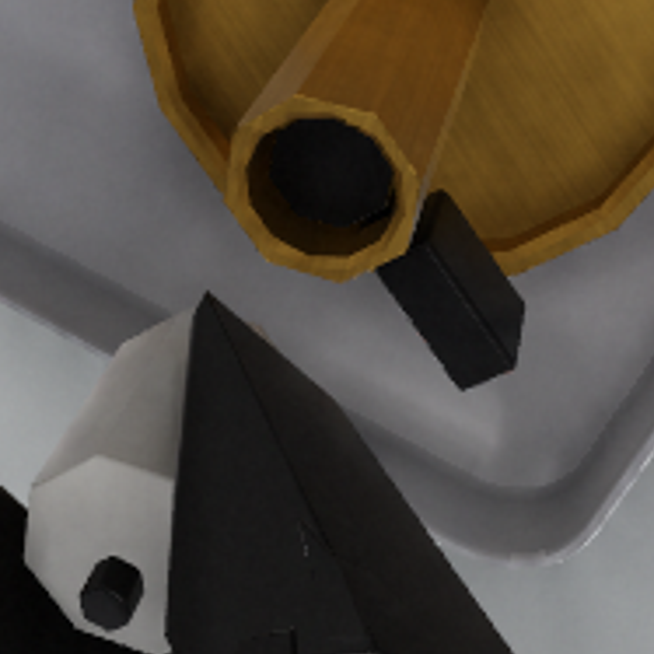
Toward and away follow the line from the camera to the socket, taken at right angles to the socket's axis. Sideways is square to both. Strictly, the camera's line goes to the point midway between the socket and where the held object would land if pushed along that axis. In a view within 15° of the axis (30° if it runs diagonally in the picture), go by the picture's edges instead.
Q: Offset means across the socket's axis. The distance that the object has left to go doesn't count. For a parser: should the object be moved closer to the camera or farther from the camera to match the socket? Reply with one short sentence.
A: It should be moved farther from the camera.
